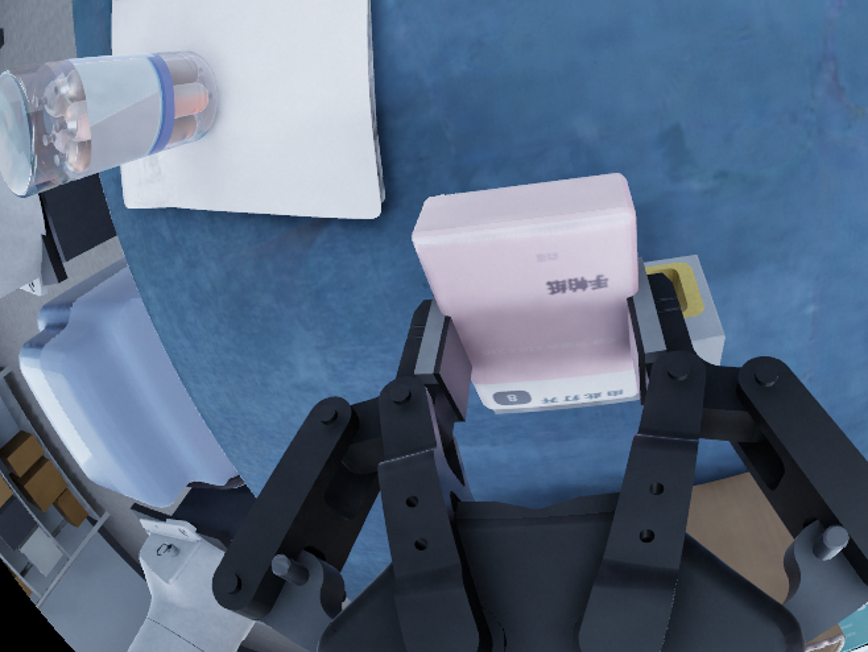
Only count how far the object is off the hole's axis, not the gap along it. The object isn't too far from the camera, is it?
No, it isn't.

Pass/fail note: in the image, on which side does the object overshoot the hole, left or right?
Left

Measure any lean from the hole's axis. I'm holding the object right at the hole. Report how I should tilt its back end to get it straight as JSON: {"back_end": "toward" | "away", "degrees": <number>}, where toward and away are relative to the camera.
{"back_end": "toward", "degrees": 5}
